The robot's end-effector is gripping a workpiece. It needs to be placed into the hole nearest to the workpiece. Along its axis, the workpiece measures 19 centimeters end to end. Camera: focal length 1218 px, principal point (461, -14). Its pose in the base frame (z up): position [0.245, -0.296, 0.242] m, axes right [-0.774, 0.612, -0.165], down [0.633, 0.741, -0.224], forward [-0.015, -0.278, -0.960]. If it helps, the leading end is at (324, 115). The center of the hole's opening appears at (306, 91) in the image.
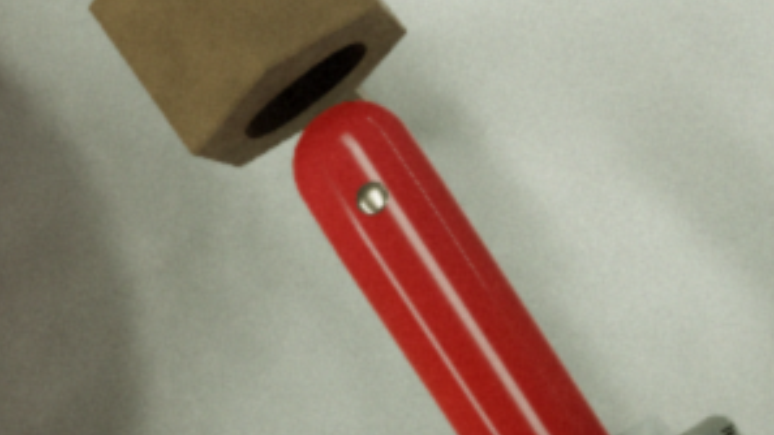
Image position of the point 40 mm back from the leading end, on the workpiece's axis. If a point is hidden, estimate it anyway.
(478, 351)

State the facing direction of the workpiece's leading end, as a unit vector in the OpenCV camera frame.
[-0.55, -0.71, 0.44]

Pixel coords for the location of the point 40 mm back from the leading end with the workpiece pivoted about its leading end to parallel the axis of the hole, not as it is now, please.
(497, 345)

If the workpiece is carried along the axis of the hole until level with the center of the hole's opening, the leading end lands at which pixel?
(308, 94)

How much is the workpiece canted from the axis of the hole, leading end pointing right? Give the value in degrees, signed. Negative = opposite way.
3

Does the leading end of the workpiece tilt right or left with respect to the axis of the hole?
Right

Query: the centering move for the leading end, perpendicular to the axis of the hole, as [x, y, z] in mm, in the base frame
[-0.3, 0.0, 1.6]

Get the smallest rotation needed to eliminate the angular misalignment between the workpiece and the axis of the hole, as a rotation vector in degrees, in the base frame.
[-10, 0, 2]

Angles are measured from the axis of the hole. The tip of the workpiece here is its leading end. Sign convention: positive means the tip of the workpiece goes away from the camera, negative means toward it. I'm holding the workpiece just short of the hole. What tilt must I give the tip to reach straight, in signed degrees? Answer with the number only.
-10

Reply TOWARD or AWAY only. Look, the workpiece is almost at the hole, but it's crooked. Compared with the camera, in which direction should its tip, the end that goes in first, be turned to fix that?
TOWARD

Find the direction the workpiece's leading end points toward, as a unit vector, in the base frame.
[-0.04, -0.98, -0.17]
